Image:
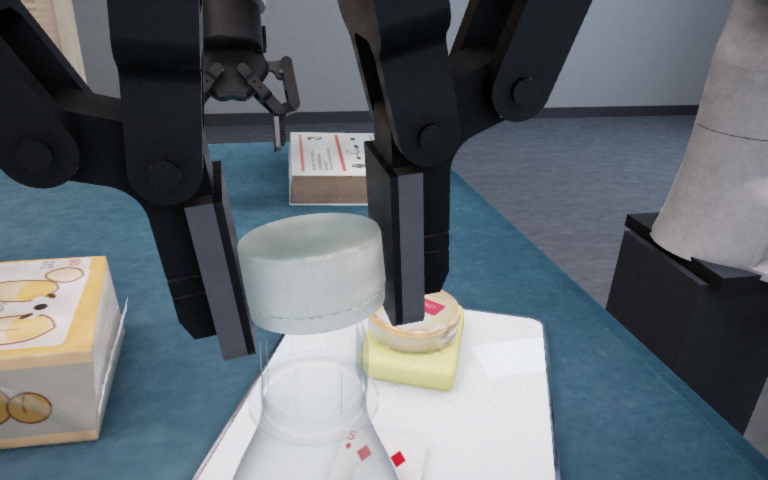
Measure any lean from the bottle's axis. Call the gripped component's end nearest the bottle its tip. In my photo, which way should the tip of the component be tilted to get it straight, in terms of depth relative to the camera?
Away from the camera

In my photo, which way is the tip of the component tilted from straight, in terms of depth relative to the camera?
Toward the camera

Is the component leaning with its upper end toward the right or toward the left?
Its upper end is leaning toward the left.

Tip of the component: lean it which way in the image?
Left

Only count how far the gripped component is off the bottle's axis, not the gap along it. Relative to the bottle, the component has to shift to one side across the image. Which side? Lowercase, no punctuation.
left

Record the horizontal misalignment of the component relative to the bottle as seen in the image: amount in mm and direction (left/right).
1.2 mm right

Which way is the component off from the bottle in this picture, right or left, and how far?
Right, 1.2 mm

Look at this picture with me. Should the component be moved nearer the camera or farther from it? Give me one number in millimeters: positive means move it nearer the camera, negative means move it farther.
+2.5 mm

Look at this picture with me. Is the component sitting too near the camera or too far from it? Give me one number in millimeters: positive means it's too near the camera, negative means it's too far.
-2.5 mm
